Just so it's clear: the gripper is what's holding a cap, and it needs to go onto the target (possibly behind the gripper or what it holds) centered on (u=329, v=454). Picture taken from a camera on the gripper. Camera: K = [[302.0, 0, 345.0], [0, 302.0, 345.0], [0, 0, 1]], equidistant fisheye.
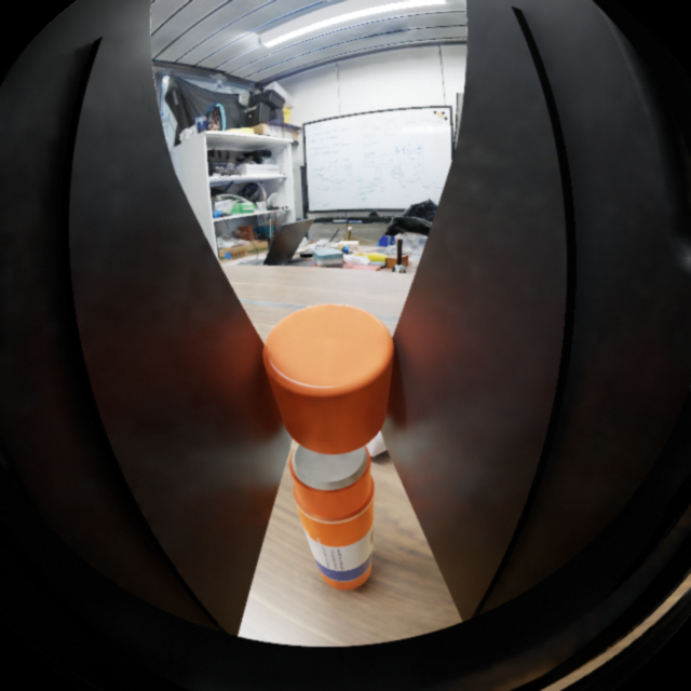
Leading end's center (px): [334, 407]
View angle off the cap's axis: 35 deg
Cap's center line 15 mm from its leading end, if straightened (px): [329, 358]
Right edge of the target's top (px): [367, 450]
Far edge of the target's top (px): [326, 429]
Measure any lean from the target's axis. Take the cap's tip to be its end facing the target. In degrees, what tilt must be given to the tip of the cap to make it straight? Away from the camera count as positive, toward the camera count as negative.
-16°
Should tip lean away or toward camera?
toward
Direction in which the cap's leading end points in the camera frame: [0.03, 0.72, 0.69]
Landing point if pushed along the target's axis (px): [338, 453]
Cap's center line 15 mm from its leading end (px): [330, 369]
